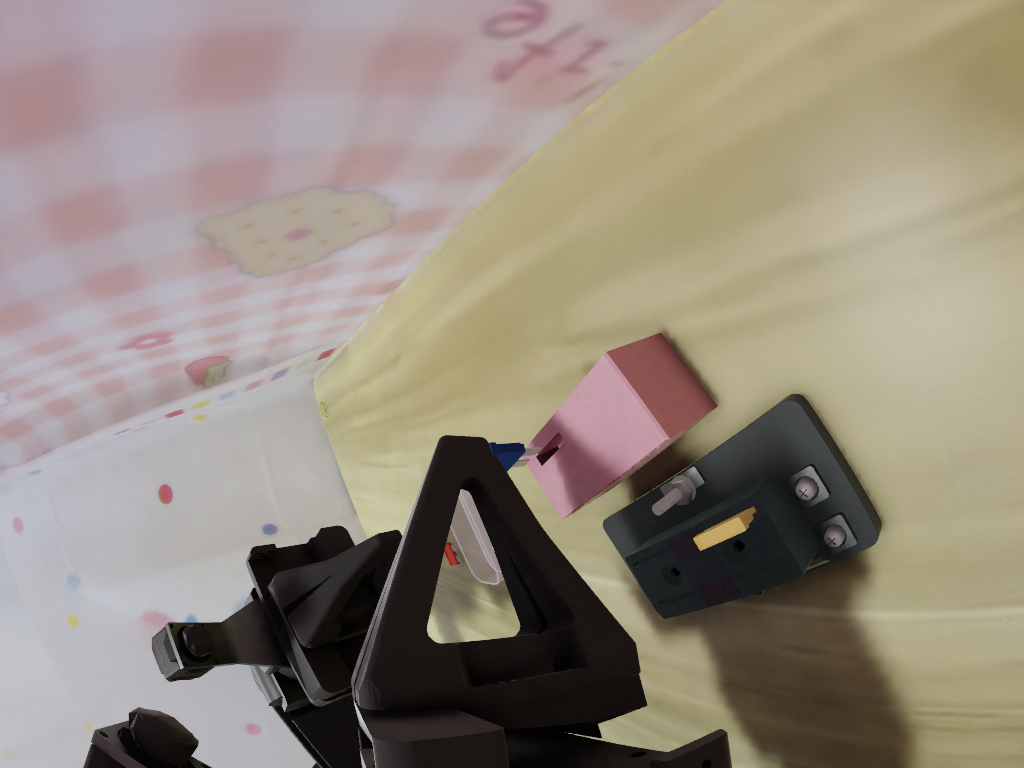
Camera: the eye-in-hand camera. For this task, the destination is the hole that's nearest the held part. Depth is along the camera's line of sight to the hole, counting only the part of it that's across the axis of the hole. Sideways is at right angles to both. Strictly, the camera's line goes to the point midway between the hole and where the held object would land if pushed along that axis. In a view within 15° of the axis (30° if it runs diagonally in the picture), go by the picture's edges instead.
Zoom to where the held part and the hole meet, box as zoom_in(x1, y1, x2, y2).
zoom_in(480, 390, 590, 500)
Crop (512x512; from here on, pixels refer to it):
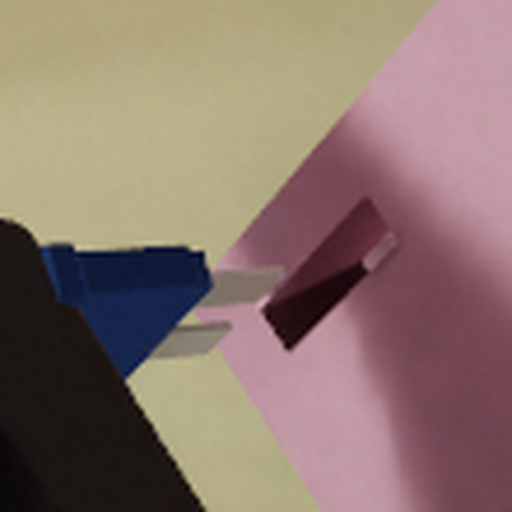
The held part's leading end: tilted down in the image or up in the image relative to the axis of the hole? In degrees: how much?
18° down
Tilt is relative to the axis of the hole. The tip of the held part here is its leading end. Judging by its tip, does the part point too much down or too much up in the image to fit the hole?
down
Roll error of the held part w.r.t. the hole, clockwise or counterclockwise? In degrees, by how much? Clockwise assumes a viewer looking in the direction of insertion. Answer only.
1° clockwise
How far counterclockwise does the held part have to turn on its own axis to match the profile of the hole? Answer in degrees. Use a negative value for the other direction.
1
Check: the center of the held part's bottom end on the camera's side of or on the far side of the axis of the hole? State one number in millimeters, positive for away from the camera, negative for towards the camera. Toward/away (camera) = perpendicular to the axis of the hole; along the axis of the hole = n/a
-0.5
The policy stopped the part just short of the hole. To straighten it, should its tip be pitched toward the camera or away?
Its tip should be pitched away from the camera.
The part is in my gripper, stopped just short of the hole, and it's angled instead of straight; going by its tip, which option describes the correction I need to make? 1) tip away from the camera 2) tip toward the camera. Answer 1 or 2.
1
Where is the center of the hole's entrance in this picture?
[326, 277]
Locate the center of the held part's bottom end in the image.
[244, 312]
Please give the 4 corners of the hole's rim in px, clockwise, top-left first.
[366, 193], [399, 241], [288, 354], [259, 310]
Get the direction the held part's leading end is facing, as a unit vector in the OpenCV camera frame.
[0.90, 0.00, 0.44]
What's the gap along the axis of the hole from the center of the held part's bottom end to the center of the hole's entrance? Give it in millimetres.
8.1 mm
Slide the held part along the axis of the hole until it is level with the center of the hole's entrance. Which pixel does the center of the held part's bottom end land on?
[327, 271]
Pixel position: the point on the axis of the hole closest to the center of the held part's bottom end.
[242, 318]
